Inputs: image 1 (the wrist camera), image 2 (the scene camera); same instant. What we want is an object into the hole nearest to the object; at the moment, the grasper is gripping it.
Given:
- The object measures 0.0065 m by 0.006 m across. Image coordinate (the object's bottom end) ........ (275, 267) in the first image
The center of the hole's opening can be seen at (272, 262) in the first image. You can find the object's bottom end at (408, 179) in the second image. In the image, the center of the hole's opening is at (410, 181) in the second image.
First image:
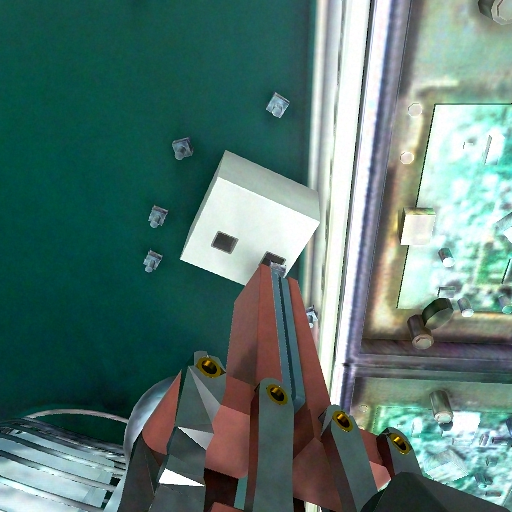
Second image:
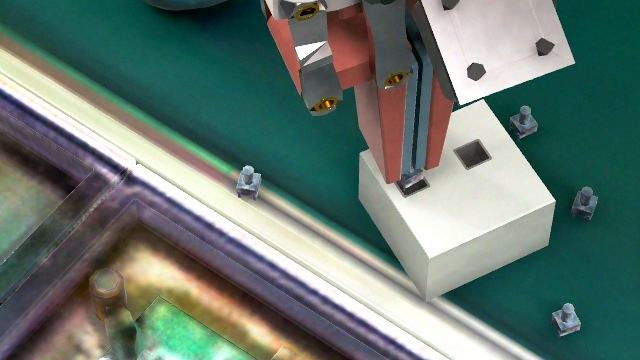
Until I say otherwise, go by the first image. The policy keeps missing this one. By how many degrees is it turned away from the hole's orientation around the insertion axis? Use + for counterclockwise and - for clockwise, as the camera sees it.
5°

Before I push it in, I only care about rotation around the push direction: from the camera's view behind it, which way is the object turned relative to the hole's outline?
Counterclockwise

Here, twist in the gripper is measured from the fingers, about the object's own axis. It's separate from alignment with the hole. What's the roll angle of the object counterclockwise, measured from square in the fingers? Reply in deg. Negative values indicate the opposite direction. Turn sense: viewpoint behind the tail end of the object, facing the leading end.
11

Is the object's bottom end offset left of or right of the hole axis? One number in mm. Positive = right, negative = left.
2

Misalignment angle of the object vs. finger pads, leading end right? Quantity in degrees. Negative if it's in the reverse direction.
2

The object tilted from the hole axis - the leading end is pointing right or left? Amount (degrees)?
0°

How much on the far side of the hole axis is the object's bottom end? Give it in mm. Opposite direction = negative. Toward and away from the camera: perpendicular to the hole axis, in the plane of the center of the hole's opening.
0

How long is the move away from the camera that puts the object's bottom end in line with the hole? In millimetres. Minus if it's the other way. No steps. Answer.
0
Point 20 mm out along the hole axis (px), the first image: (269, 295)
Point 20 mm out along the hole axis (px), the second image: (413, 141)
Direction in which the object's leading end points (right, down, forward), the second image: [0.04, 0.59, 0.81]
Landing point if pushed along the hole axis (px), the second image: (408, 186)
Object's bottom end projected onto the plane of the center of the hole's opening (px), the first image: (276, 262)

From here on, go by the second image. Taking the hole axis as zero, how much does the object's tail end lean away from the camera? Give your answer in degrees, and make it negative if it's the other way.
2
